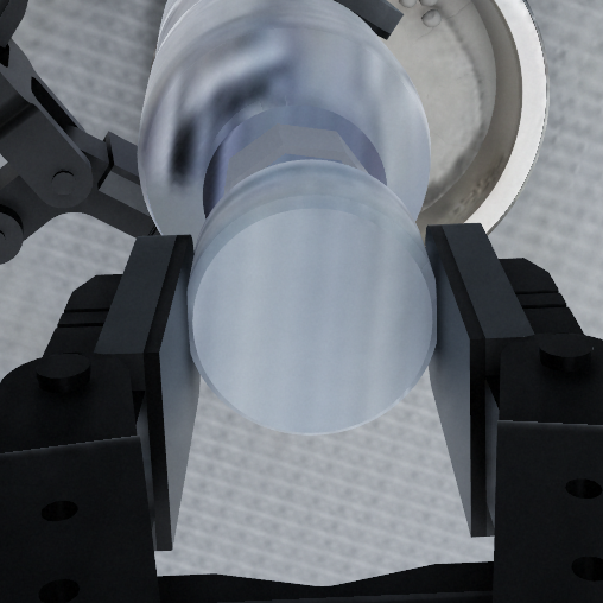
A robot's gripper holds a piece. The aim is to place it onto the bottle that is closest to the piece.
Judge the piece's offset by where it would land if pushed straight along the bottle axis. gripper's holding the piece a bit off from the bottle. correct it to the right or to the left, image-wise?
to the right
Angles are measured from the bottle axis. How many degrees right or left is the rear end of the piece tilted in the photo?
4° left.
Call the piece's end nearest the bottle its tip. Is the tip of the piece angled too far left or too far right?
Too far right
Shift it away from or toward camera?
Away
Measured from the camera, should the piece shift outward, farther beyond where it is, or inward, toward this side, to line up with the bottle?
Outward
